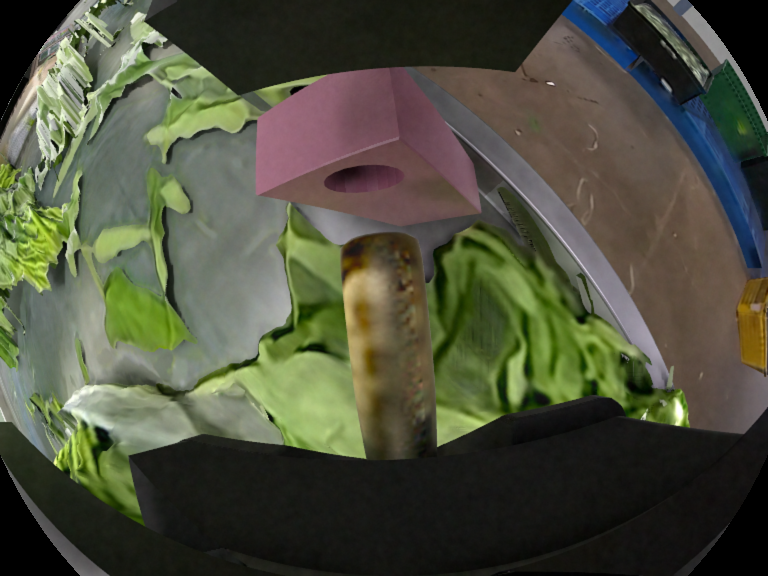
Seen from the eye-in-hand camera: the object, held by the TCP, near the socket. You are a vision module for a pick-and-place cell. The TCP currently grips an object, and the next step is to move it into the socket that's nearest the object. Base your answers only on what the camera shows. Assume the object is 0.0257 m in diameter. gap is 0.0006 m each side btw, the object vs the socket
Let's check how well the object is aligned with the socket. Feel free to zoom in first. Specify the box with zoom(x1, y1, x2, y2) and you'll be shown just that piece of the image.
zoom(200, 60, 600, 460)
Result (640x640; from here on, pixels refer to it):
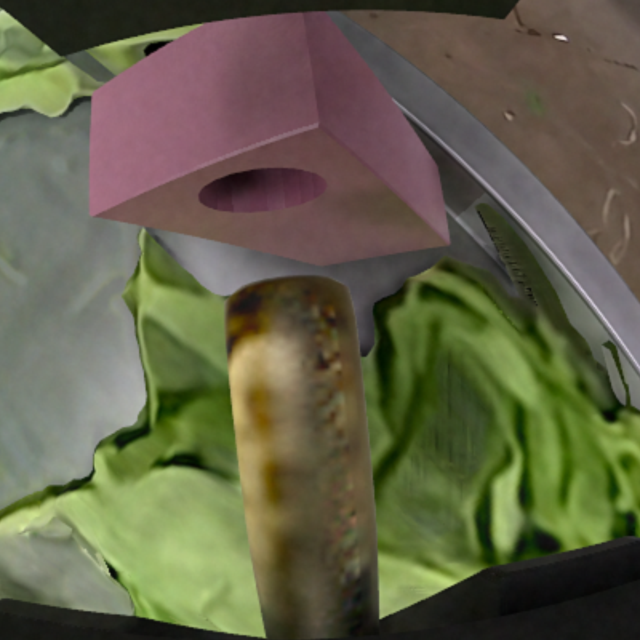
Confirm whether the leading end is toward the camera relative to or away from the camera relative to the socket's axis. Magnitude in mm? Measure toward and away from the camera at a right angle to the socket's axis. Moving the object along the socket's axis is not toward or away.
2 mm toward
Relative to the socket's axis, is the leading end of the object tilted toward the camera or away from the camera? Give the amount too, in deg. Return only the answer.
4.6° away
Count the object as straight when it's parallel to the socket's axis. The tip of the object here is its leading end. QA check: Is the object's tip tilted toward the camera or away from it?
The tip is tilted 4.6° away from the camera.
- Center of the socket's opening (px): [262, 192]
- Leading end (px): [286, 287]
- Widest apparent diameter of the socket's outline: 129 px
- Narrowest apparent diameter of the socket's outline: 43 px
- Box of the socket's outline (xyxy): [198, 167, 327, 212]
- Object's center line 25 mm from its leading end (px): [299, 414]
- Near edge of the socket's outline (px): [259, 168]
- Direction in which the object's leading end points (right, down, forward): [-0.11, -0.99, 0.04]
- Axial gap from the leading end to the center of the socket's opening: 21 mm
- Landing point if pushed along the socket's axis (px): [275, 187]
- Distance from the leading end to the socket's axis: 4 mm
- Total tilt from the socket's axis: 4.6°
